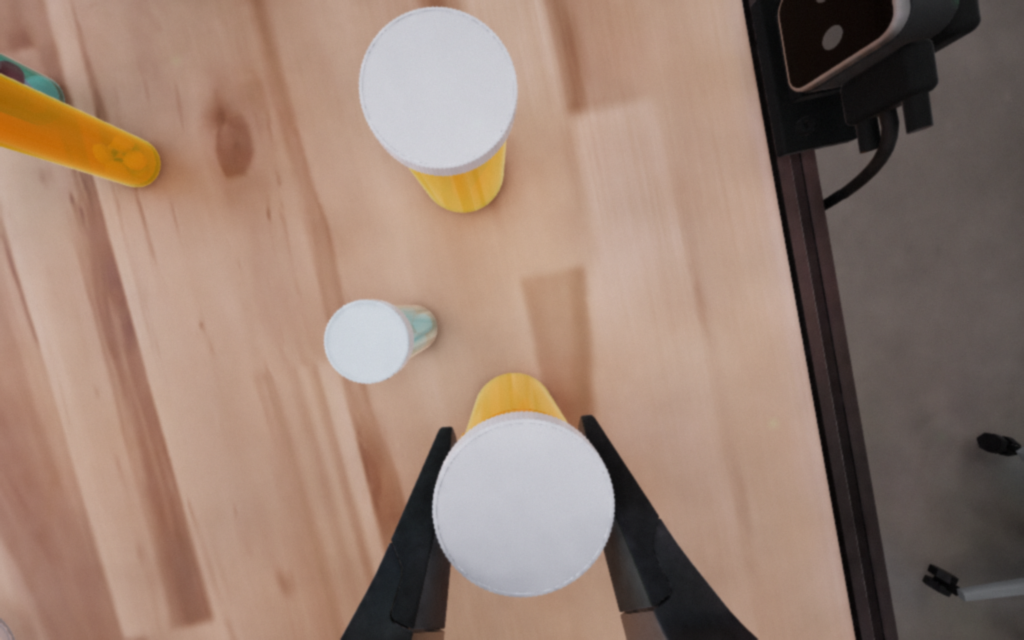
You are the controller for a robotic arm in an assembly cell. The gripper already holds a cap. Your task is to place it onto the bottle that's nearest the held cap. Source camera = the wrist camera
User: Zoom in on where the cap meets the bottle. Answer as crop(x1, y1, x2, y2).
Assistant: crop(390, 380, 650, 640)
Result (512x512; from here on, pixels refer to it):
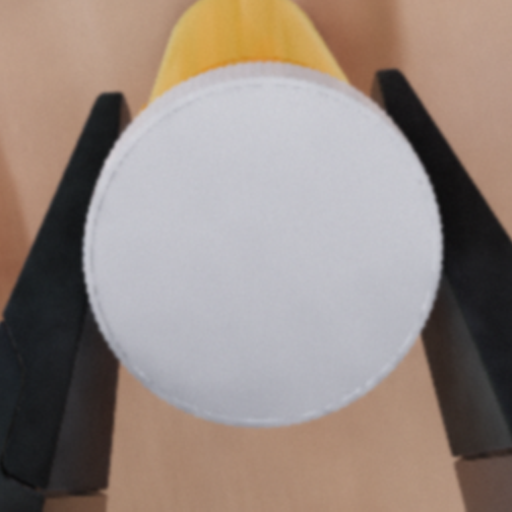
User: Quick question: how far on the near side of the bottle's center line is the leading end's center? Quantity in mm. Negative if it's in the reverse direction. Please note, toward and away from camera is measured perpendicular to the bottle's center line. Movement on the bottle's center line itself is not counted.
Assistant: 1.9
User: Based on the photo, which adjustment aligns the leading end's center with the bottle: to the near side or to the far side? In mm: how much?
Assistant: 1.9 mm to the far side
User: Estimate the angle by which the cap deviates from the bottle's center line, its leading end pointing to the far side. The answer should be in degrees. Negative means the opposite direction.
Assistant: 0
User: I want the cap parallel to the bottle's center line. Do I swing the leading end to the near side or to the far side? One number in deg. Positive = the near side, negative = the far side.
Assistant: 0
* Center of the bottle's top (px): (259, 187)
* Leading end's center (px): (261, 228)
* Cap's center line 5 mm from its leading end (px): (264, 249)
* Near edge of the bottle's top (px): (243, 57)
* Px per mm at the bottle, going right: 6.4
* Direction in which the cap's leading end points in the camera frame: [-0.04, -0.04, 1.00]
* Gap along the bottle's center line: 15.4 mm
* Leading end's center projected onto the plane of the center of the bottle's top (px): (255, 176)
